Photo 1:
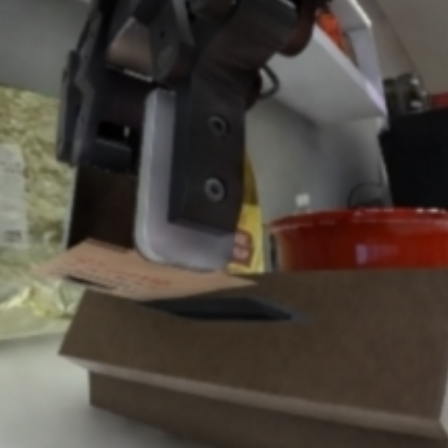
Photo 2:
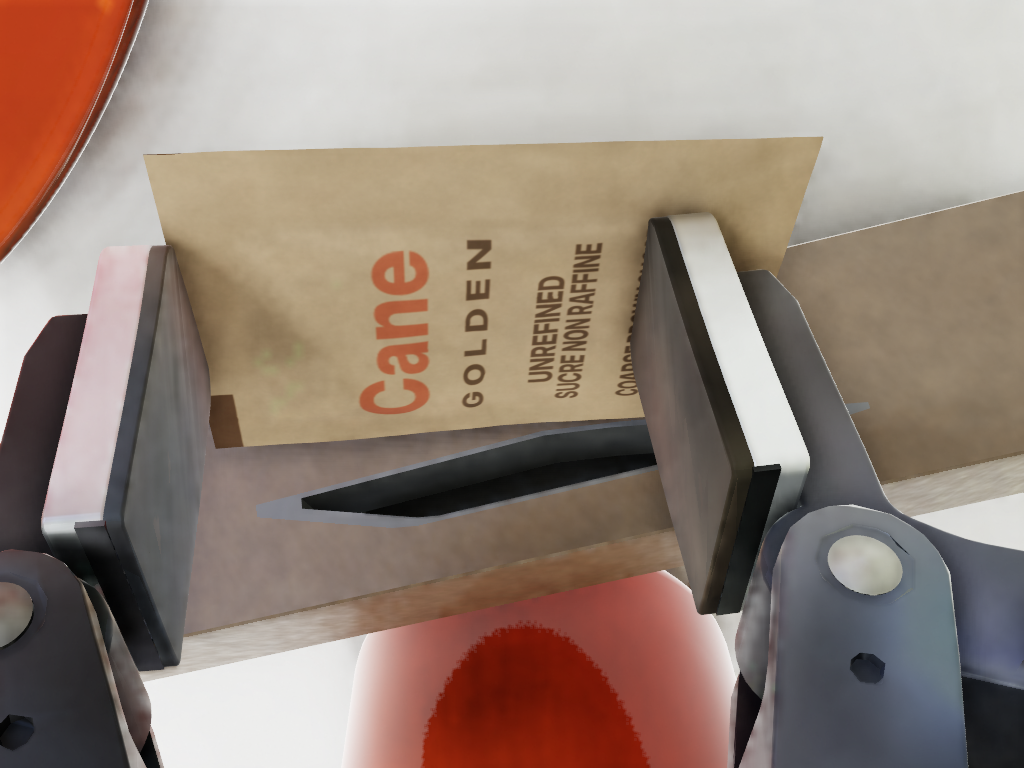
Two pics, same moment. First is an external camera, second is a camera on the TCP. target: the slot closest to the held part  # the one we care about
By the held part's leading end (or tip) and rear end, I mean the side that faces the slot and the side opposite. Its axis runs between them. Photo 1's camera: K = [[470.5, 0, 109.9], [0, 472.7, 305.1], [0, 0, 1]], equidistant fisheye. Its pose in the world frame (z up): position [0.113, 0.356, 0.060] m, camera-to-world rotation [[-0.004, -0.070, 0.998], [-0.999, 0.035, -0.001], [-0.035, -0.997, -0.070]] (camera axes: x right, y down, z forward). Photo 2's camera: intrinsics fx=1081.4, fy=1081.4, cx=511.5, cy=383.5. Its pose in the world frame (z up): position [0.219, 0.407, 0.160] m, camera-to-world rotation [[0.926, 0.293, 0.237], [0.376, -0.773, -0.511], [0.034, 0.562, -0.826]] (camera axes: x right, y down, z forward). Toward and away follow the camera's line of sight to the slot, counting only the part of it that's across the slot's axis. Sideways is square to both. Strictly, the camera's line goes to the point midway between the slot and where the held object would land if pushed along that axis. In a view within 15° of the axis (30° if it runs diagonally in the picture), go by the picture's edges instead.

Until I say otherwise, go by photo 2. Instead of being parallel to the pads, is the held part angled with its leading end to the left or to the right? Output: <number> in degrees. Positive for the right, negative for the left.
-2
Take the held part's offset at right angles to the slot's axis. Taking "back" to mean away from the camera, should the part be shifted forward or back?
forward
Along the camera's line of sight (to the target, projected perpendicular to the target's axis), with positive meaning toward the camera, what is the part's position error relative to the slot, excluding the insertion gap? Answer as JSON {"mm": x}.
{"mm": -3.1}
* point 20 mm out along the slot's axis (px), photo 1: (158, 278)
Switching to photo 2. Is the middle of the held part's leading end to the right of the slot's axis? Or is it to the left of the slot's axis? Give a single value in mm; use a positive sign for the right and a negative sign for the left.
-6.4
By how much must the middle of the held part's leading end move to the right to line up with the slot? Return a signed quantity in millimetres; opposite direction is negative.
6.4
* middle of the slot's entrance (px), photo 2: (553, 460)
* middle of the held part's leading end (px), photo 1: (190, 294)
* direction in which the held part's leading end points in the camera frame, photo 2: [-0.05, 0.66, 0.75]
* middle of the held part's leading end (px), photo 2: (481, 428)
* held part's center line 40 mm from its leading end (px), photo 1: (58, 262)
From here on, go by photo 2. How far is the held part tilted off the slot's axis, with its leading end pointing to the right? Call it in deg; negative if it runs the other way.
-19
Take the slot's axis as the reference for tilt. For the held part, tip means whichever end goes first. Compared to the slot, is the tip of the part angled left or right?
Left.
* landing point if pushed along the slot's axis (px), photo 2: (500, 462)
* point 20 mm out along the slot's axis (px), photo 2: (528, 401)
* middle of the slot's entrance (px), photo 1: (200, 308)
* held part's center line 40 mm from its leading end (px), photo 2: (494, 165)
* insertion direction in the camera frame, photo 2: [0.18, 0.40, 0.90]
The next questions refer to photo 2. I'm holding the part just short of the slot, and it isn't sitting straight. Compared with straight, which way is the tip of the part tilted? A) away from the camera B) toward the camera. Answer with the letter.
B
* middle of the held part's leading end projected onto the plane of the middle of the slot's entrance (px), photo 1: (215, 313)
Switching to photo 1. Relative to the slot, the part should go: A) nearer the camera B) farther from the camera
B
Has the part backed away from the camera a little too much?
No
